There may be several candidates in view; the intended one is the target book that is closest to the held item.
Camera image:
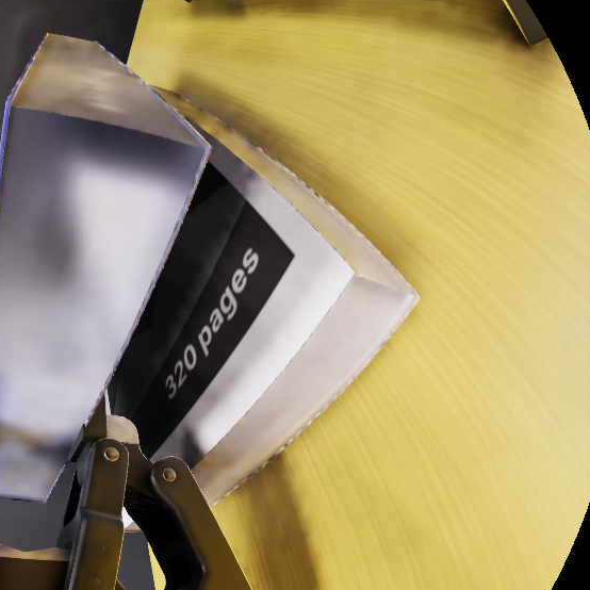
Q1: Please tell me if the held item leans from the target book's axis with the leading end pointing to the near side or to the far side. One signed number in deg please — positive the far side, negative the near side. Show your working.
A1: If it were straight, the held item would be seen about 79° from end-on
It's seen about 82° from end-on
Its back end leans 82 - 79 = 3° to the far side, so its leading end points to the near side
Answer: -3

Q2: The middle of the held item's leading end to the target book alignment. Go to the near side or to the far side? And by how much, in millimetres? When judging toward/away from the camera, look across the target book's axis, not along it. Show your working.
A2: Leading end at [79, 213], target book at [133, 251]
Gap along the axis ≈ 37.4 mm
Pushed straight on, it lands at [145, 226]
Its miss has a component of 6.6 px to the near side
Scale that way ≈ 0.62 px/mm
Offset = 6.6 / 0.62 = 10.6 mm
Answer: 10.6 mm to the far side

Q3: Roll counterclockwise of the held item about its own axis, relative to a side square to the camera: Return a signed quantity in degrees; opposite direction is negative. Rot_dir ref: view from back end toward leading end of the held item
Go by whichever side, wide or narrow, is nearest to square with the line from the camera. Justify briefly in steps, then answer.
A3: Across its leading end, its midline runs from [51, 322] to [118, 59]
Square to the camera, that would run from [52, 358] to [104, 67]
So it's rolled about 28° clockwise
Answer: -28

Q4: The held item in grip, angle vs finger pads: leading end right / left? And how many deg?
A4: 89° right

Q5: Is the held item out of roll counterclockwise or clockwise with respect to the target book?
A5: clockwise

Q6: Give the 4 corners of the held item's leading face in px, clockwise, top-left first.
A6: [95, 40], [212, 147], [45, 503], [54, 226]

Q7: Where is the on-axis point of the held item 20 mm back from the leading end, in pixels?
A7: [41, 206]

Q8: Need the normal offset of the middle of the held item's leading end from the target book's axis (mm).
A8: 18.7
